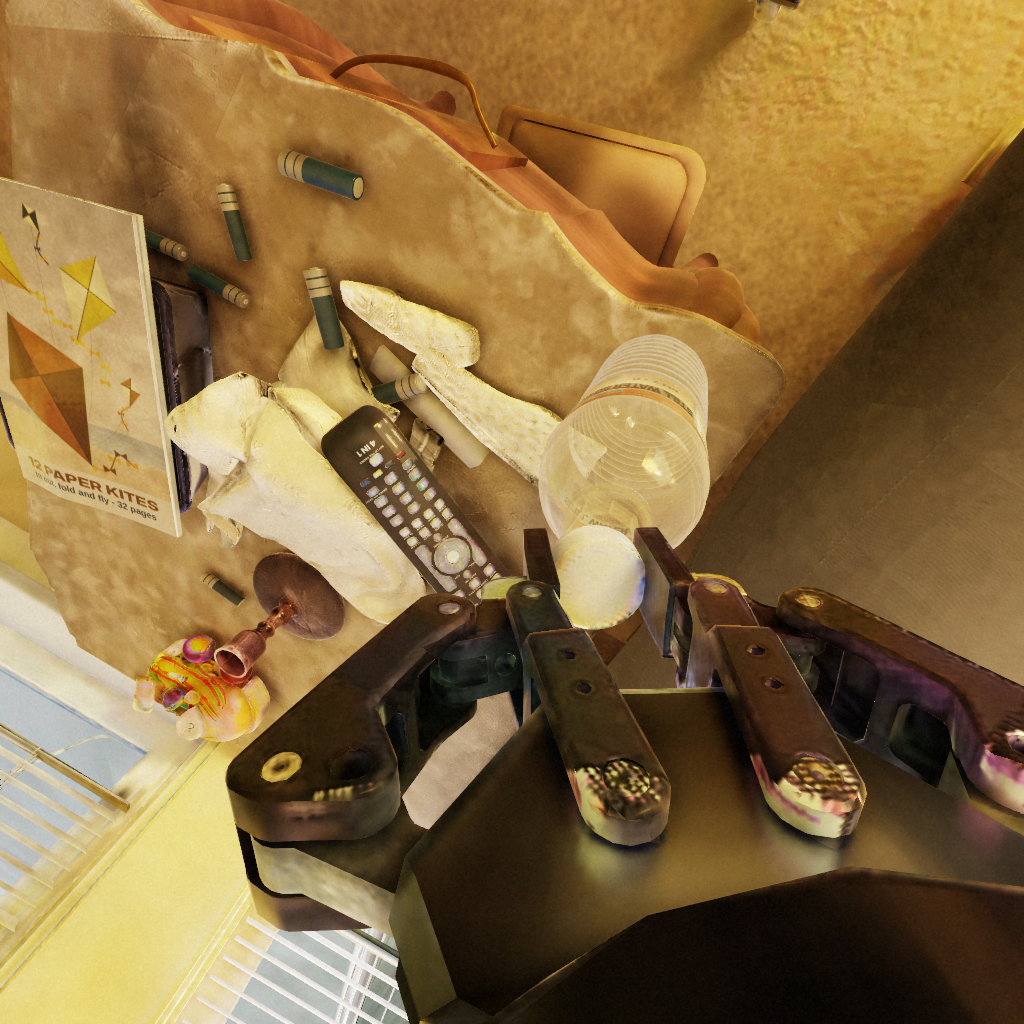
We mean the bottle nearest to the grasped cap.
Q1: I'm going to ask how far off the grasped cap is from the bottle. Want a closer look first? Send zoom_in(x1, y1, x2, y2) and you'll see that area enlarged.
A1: zoom_in(500, 470, 700, 670)
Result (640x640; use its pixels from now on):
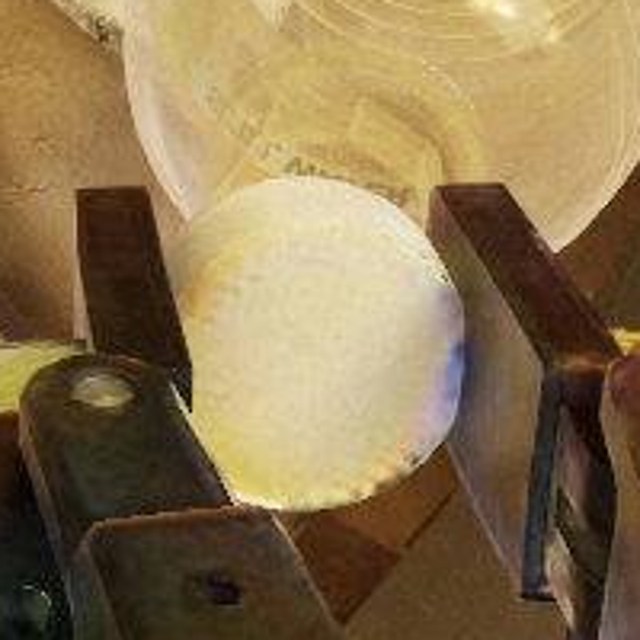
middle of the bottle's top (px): (325, 229)
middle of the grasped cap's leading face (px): (292, 322)
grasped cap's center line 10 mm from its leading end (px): (312, 371)
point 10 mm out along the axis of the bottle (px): (308, 281)
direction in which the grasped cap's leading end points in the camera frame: [-0.04, -0.34, 0.94]
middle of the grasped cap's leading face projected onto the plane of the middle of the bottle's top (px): (323, 230)
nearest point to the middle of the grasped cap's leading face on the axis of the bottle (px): (294, 321)
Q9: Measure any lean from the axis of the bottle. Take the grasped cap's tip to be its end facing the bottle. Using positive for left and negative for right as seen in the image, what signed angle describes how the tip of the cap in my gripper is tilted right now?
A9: 17°
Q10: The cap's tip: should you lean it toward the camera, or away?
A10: toward
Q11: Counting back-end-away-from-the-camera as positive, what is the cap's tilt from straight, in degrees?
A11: -13 degrees
